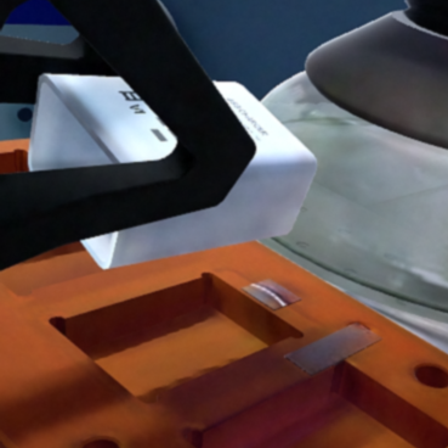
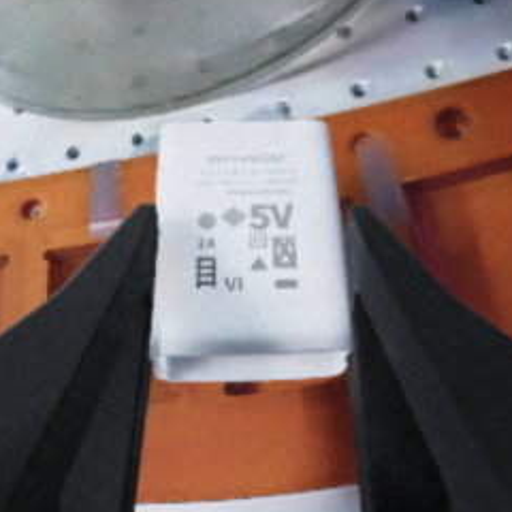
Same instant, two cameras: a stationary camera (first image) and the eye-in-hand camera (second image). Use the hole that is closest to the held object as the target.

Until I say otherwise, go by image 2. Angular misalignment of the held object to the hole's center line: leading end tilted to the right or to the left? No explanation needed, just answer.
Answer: left
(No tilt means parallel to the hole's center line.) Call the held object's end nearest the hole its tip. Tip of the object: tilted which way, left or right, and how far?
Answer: 15° to the left
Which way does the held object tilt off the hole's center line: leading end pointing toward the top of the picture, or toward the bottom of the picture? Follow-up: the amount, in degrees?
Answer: down, 2°
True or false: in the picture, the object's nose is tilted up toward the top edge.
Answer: False
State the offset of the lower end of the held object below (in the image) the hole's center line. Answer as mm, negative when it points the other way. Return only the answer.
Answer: +3
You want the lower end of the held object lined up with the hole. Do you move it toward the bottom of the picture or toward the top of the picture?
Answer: up
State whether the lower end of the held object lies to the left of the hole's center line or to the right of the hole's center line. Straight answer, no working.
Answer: left
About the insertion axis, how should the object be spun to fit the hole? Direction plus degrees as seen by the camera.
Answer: CCW 4°
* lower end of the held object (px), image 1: (167, 207)
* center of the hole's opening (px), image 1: (182, 327)
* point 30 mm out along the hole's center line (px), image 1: (190, 214)
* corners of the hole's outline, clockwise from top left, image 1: (44, 320), (209, 270), (306, 334), (145, 406)
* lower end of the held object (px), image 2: (246, 272)
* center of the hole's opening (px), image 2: (291, 294)
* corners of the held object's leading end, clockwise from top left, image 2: (169, 176), (316, 173), (336, 376), (163, 381)
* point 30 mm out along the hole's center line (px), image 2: (266, 256)
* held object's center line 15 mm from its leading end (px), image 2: (248, 244)
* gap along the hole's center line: 30 mm
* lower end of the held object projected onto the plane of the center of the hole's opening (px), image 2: (275, 308)
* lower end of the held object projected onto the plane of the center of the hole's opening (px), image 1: (161, 322)
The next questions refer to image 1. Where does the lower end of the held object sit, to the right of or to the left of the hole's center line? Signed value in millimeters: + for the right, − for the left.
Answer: -5
